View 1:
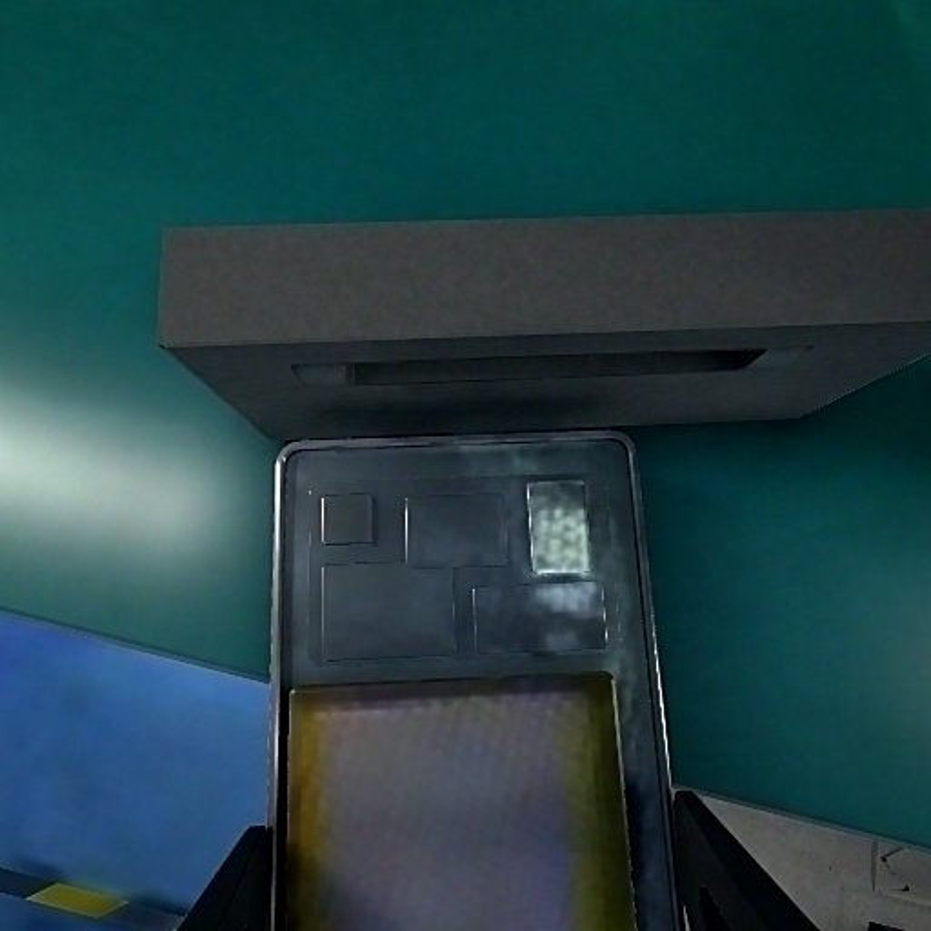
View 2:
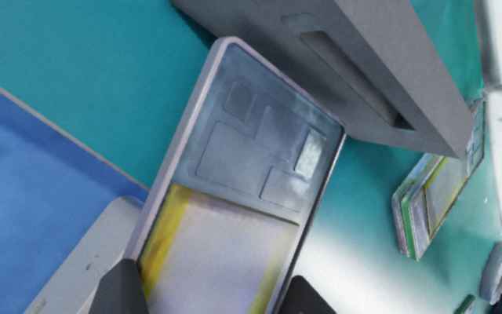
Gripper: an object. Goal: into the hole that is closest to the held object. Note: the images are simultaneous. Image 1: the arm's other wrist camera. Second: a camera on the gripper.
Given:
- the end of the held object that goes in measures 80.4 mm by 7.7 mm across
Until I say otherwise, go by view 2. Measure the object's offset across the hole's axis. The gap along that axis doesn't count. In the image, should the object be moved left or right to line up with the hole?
Right

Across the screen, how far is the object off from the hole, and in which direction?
27 mm to the left

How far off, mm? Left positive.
27 mm
